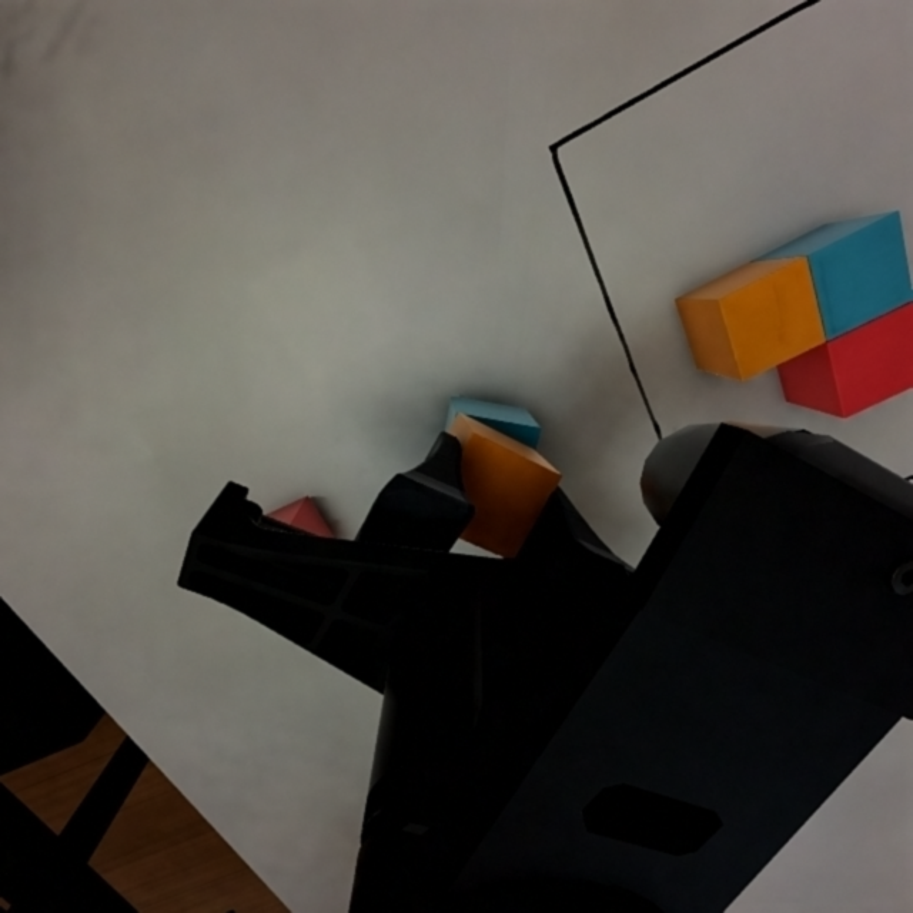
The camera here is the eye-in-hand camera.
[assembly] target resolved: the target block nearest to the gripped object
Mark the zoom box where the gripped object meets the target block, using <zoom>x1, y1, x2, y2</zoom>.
<zoom>360, 370, 620, 630</zoom>
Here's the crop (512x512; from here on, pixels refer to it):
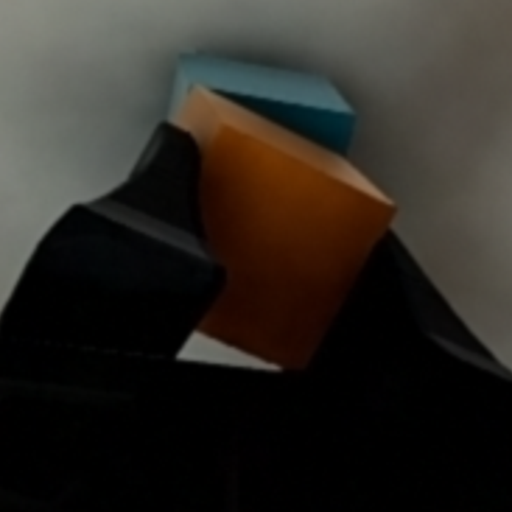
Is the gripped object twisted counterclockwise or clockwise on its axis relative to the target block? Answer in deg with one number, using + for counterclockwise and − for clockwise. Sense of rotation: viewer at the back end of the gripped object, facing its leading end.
-17
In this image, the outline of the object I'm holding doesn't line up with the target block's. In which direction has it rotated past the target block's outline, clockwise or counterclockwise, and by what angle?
Clockwise, 17°.
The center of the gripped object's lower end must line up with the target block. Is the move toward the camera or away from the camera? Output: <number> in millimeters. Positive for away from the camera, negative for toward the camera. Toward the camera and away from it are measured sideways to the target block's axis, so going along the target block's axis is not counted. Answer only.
-0.1
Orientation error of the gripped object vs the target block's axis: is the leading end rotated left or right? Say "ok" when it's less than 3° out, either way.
Left
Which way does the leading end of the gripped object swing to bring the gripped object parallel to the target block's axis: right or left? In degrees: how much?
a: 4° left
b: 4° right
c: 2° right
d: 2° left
b
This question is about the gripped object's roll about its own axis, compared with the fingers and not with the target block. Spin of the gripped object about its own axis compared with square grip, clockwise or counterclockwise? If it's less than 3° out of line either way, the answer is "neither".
neither
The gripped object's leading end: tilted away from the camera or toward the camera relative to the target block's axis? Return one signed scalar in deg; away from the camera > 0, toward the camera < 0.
1
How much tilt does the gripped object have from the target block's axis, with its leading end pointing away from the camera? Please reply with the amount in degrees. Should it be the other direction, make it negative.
1
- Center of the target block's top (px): (256, 181)
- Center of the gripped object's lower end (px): (229, 195)
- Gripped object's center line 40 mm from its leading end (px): (263, 255)
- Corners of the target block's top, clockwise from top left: (189, 84), (359, 114), (318, 271), (156, 245)
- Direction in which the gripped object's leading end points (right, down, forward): [-0.12, -0.27, 0.96]
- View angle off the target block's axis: 20°
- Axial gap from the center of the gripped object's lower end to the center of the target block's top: 3.1 mm
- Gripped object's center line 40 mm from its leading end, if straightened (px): (250, 264)
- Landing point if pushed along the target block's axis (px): (228, 190)
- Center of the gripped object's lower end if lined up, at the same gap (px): (257, 185)
